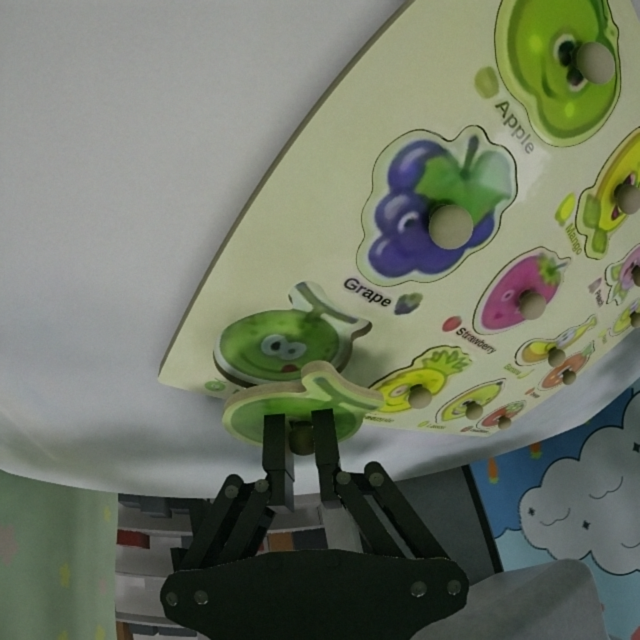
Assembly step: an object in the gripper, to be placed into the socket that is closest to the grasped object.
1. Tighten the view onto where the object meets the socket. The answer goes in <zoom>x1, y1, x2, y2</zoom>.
<zoom>100, 220, 430, 550</zoom>
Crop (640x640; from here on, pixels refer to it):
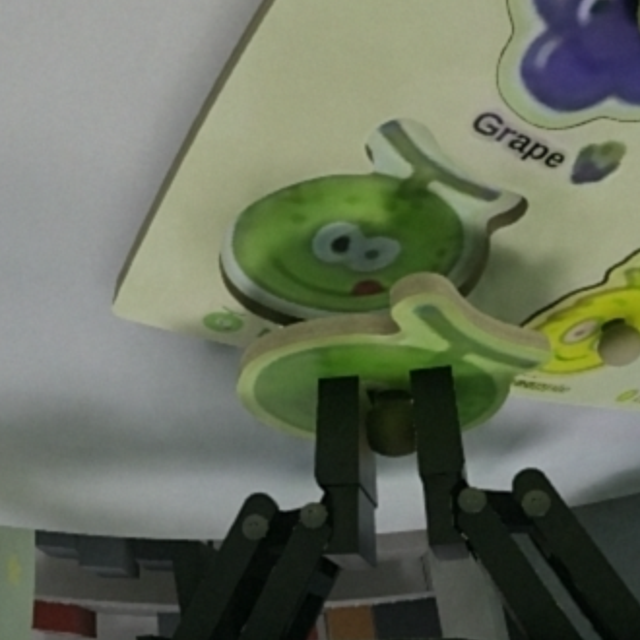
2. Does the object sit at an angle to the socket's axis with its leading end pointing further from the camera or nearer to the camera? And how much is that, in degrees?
further, 1 degree
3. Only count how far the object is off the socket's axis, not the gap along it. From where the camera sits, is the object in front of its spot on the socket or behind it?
behind
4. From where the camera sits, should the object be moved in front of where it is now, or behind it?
in front
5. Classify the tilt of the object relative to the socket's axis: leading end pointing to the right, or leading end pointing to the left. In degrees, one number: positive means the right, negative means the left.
5
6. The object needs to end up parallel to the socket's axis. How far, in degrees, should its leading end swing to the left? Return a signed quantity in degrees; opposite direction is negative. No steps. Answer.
5
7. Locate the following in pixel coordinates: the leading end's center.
(390, 370)
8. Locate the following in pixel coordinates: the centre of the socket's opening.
(372, 250)
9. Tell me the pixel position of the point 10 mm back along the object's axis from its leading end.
(393, 418)
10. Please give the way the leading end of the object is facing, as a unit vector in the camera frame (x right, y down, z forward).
[-0.08, -0.73, 0.68]
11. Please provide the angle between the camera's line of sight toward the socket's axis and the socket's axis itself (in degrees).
52 degrees
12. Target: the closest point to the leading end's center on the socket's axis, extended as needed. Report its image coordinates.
(386, 340)
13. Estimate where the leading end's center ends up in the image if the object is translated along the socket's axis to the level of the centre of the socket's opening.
(377, 285)
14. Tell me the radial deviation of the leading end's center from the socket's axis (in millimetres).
11.9 mm
